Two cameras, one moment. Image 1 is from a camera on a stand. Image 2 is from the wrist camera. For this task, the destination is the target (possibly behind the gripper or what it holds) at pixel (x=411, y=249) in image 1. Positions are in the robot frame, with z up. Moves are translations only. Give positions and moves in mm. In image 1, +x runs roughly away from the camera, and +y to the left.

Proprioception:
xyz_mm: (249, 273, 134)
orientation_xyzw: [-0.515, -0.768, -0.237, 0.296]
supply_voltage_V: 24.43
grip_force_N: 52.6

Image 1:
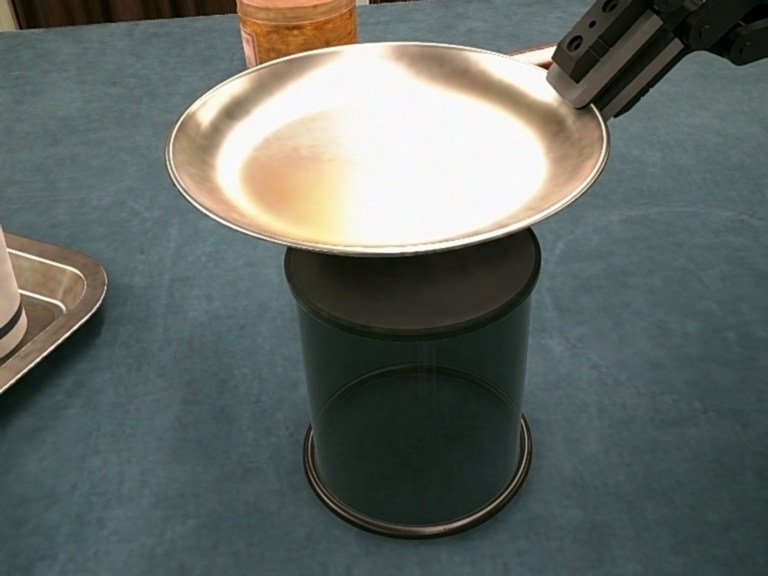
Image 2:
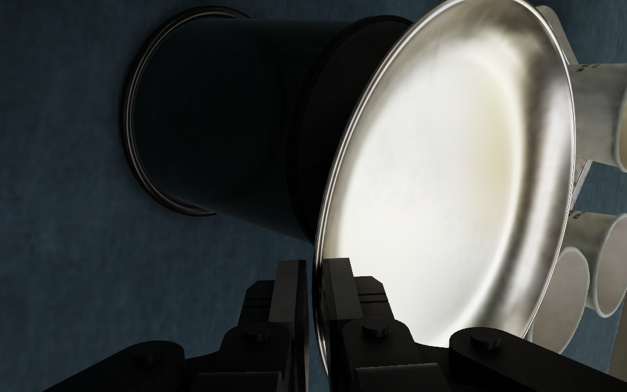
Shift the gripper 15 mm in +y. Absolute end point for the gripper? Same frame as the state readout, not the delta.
(249, 288, 134)

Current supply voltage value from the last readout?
24.43 V

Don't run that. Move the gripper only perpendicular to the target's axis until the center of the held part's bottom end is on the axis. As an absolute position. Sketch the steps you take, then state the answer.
Now at (249, 273, 134)
Move by (-18, -9, 0)
x: 249 - 18 = 231
y: 273 - 9 = 264
z: 134 + 0 = 134
=> (231, 264, 134)
